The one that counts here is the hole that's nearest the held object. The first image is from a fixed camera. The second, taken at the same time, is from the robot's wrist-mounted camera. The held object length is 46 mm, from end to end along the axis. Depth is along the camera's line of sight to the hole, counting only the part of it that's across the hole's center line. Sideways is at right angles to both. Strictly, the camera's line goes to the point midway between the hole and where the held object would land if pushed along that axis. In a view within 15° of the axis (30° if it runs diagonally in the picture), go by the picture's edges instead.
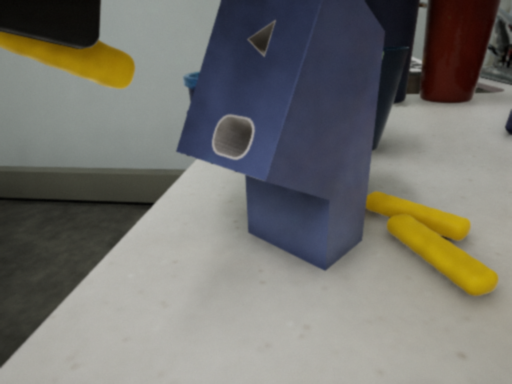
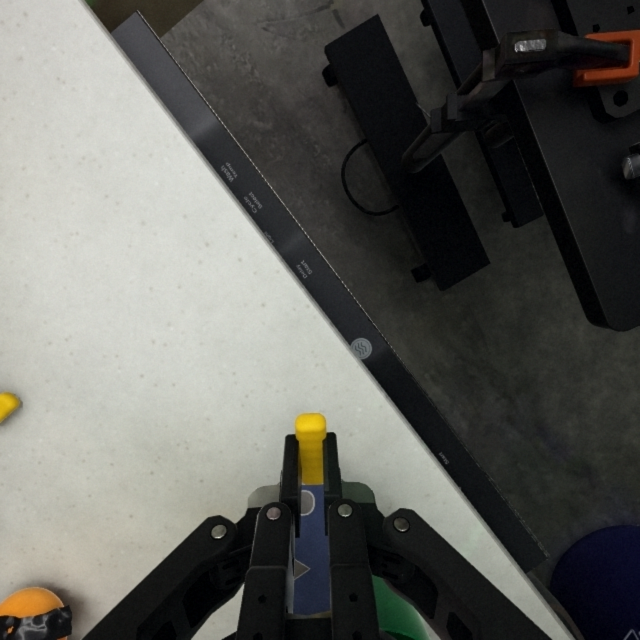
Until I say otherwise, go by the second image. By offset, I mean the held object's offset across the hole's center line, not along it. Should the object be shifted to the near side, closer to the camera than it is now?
No
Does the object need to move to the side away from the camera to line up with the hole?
Yes
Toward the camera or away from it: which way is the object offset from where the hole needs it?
Toward
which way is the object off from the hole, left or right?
right
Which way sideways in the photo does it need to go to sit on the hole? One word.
left
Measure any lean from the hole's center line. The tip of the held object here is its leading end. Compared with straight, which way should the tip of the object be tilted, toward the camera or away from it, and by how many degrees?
Away from the camera, 2°
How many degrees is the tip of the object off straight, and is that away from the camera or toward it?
2°, toward the camera
